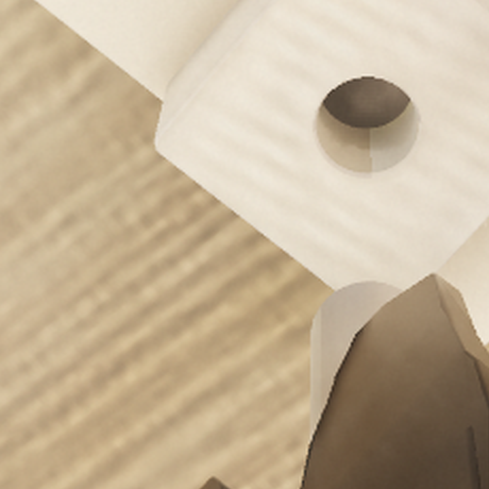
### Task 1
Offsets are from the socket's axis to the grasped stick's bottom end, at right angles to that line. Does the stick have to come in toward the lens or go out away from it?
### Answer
in
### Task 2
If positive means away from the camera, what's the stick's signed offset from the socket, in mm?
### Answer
+5 mm
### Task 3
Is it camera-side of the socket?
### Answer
No.
